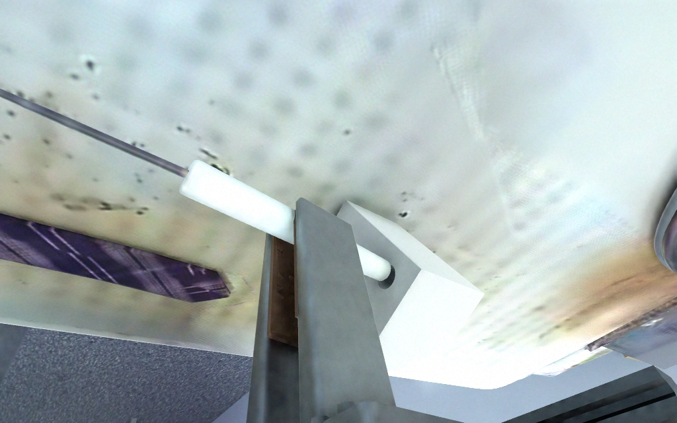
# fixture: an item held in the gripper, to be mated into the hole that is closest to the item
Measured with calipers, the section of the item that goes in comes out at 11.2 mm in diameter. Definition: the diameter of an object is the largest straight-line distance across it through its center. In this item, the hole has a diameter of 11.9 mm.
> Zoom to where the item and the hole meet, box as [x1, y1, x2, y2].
[330, 240, 430, 340]
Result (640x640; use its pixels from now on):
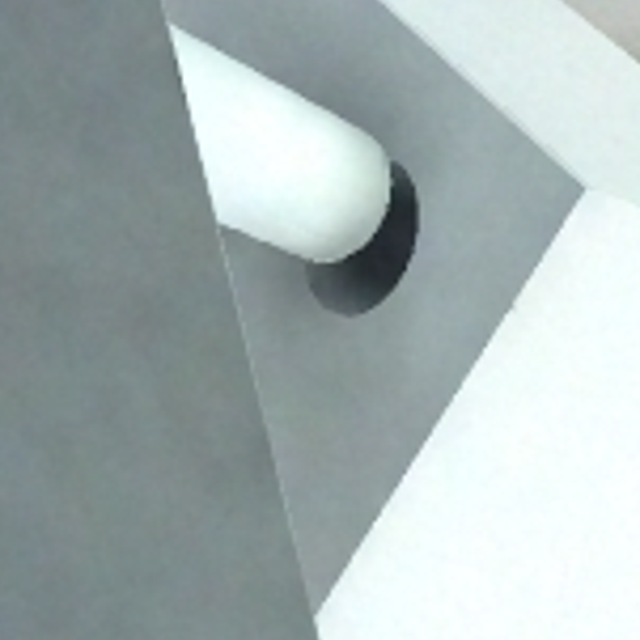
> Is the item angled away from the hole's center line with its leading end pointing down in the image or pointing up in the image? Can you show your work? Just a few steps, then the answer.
Leading end at (350, 202)
10 mm back along its center line: (252, 155)
If it were straight, that would be at (248, 165)
The difference has a component of 10.5 px up in the image
At about 14.19 px/mm, that's 10.5 / 14.19 = 0.7 mm
Its back end leans asin(0.7 / 10) = 4° that way, so its leading end points down in the image
Answer: Down
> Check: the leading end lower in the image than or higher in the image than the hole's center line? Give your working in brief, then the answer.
Leading end at (350, 202), hole at (360, 234)
Gap along the axis ≈ 0.3 mm
Pushed straight in, it lands at (353, 203)
Its miss has a component of 27.3 px up in the image
Scale that way ≈ 13.84 px/mm
Offset = 27.3 / 13.84 = 2.0 mm
Answer: Higher
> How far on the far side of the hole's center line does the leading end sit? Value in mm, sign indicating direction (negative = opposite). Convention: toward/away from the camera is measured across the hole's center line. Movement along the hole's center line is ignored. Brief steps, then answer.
Leading end at (350, 202), hole at (360, 234)
Gap along the axis ≈ 0.3 mm
Pushed straight in, it lands at (353, 203)
Its miss has a component of 16.1 px away from the camera
Scale that way ≈ 9.1 px/mm
Offset = 16.1 / 9.1 = 1.8 mm
Answer: 1.8
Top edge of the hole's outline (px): (386, 156)
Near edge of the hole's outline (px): (413, 254)
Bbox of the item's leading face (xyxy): [301, 138, 400, 268]
